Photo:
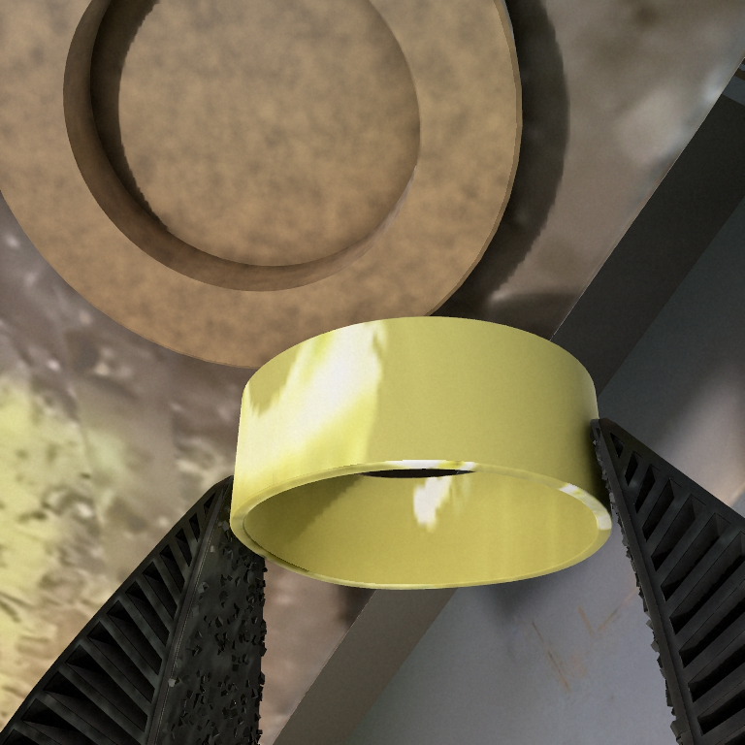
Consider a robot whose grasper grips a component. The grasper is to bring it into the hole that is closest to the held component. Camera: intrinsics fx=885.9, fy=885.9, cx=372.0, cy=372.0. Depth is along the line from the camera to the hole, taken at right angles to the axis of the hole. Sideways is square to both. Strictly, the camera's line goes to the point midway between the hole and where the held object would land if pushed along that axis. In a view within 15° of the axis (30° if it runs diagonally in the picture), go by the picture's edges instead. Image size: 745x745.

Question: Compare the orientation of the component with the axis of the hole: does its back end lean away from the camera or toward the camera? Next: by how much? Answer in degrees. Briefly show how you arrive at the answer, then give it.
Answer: Leading end at (417, 408)
20 mm back along its center line: (419, 536)
If it were straight, that would be at (406, 492)
The difference has a component of 49.5 px away from the camera
At about 5.94 px/mm, that's 49.5 / 5.94 = 8.3 mm
Its back end leans asin(8.3 / 20) = 25° that way, so its leading end points toward the camera
Answer: Away, 25 deg

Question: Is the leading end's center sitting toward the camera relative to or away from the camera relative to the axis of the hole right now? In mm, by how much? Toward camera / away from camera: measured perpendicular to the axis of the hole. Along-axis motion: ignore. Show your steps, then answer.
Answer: Leading end at (417, 408), hole at (239, 130)
Gap along the axis ≈ 15.3 mm
Pushed straight in, it lands at (423, 358)
Its miss has a component of 146.3 px away from the camera
Scale that way ≈ 5.91 px/mm
Offset = 146.3 / 5.91 = 24.8 mm
Answer: Away, 24.8 mm

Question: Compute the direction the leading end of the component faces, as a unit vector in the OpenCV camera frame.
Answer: [0.01, -0.86, 0.52]
